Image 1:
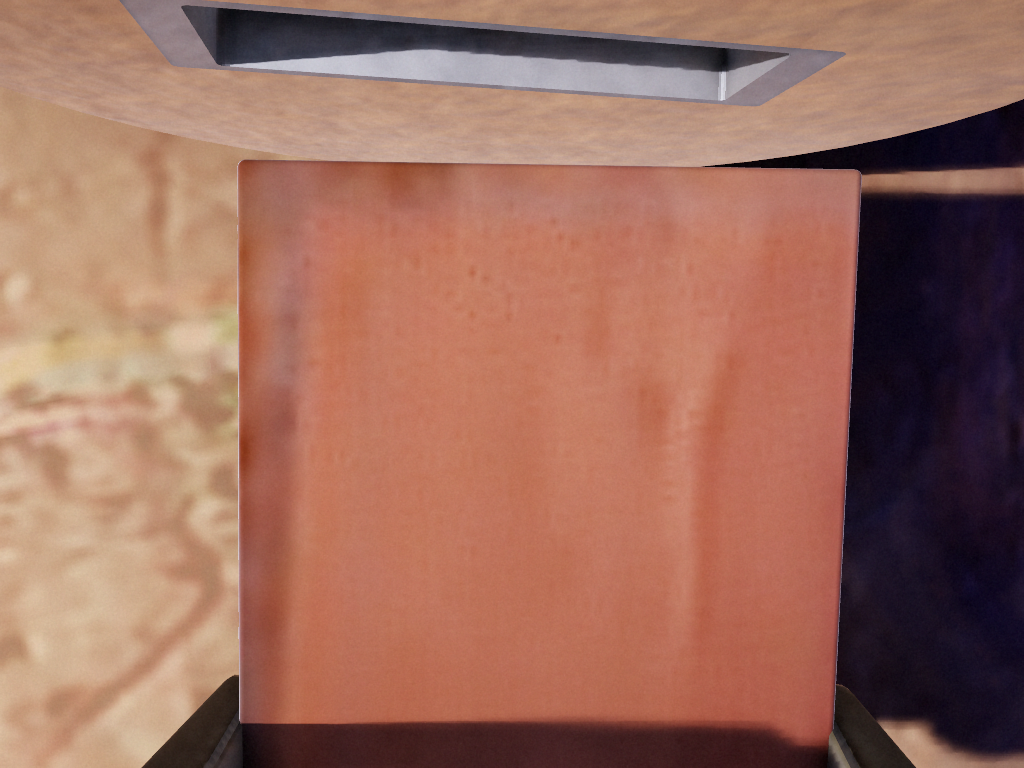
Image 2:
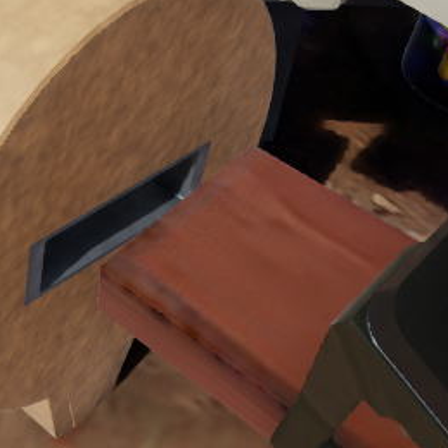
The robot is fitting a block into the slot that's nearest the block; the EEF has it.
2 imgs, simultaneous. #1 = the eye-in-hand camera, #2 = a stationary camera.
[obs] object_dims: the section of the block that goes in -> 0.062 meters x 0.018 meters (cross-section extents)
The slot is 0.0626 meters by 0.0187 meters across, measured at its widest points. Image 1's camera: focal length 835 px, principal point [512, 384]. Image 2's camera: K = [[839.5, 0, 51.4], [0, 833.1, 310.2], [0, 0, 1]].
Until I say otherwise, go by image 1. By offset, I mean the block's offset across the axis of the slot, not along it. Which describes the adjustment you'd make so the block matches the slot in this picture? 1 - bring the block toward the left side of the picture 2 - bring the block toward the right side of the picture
1
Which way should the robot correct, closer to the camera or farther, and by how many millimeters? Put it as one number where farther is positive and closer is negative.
+3.4 mm
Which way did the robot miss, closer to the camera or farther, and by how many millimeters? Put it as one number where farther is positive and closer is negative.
-3.4 mm
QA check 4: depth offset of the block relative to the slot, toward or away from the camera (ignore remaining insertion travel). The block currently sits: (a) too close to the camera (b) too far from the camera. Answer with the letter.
a
